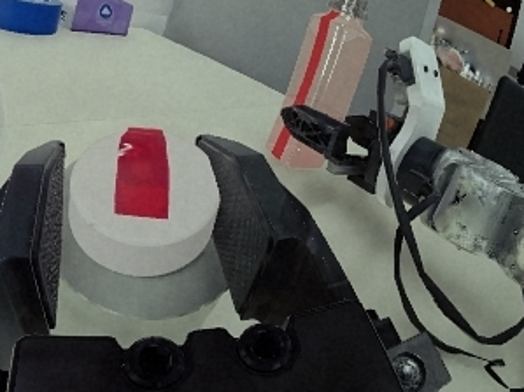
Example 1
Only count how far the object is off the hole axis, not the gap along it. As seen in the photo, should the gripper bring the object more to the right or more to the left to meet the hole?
It should bring it more to the right.

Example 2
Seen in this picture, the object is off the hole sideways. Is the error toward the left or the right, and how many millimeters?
Toward the left, 2.1 mm

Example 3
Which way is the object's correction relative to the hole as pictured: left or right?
Right

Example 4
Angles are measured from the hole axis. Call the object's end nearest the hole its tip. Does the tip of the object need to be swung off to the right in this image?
No.

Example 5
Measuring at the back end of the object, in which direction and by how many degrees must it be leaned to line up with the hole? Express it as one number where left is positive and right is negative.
-3°

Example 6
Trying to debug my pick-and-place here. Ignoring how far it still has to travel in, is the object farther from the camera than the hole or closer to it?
Closer
